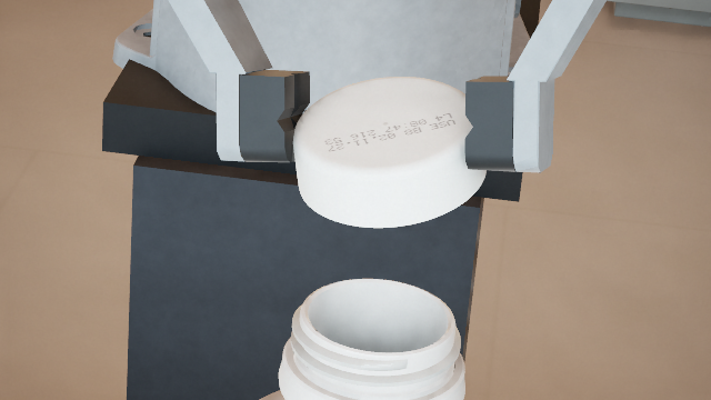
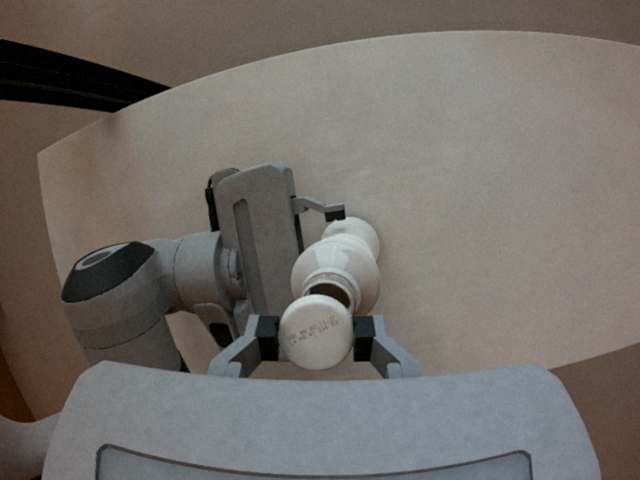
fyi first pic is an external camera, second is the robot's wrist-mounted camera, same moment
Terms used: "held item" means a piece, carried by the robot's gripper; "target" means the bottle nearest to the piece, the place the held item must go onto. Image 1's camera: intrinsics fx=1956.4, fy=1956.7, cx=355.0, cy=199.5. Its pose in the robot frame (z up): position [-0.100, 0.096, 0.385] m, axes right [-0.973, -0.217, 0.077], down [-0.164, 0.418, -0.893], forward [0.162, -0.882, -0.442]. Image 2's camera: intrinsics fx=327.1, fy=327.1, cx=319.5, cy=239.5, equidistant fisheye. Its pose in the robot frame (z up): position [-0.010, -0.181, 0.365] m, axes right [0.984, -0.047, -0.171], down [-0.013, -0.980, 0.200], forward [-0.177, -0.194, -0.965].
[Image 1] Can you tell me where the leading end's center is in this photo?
(392, 175)
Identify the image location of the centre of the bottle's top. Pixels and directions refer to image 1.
(378, 314)
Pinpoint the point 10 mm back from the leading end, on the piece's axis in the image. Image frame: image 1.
(387, 134)
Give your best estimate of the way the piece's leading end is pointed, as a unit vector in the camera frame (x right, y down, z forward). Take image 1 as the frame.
[0.11, 0.83, 0.55]
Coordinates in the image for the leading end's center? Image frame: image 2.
(316, 330)
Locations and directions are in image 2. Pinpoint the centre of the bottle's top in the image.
(326, 306)
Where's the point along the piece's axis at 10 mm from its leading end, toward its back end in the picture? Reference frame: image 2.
(316, 335)
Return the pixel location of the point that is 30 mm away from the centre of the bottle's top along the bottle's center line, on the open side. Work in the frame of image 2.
(318, 327)
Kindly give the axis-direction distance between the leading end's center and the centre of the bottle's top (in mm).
33.0
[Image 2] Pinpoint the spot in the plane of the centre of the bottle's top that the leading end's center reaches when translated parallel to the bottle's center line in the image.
(326, 305)
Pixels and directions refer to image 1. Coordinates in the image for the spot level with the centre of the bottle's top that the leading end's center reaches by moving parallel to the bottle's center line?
(379, 315)
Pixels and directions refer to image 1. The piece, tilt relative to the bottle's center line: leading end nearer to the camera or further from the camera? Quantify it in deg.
8.1° further
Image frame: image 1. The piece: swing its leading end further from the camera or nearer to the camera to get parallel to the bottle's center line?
nearer
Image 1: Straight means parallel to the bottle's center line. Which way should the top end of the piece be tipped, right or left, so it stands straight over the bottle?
It should be tipped right.
